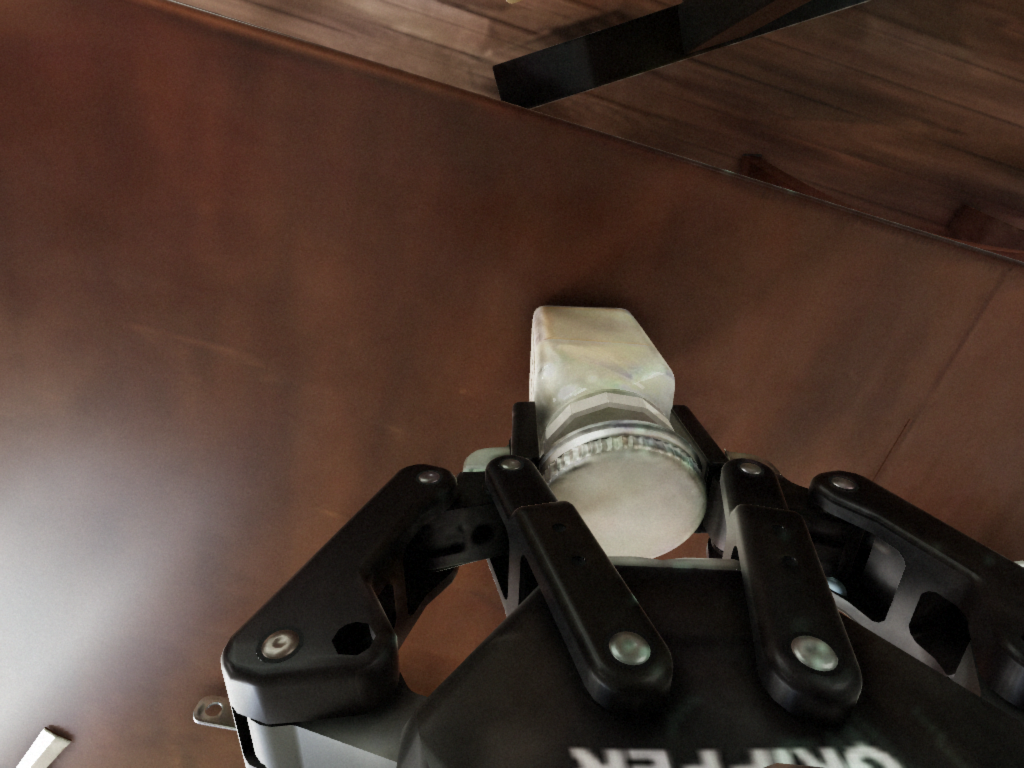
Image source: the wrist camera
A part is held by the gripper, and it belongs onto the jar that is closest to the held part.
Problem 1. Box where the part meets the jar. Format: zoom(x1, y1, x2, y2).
zoom(510, 340, 760, 590)
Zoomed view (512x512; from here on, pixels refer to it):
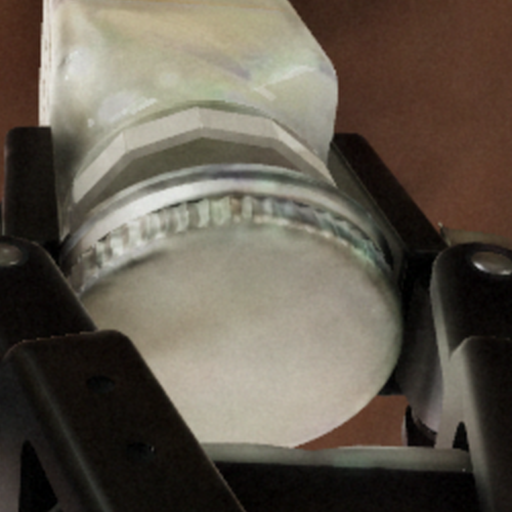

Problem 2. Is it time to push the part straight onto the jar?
No. Swing the part's rear end 4° right and 12° toward the camera, pivoting on its leading end. Shift the part 1.8 mm toward the camera. Then slide it straight on.
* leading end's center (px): x=215, y=295
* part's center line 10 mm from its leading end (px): x=226, y=354
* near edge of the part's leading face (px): x=175, y=165
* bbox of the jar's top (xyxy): [63, 129, 351, 379]
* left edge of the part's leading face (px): x=49, y=328
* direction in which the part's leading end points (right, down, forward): [0.02, -0.57, 0.82]
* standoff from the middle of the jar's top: 5.7 mm
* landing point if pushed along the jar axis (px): x=209, y=271
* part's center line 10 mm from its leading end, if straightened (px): x=228, y=340
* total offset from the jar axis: 1.8 mm
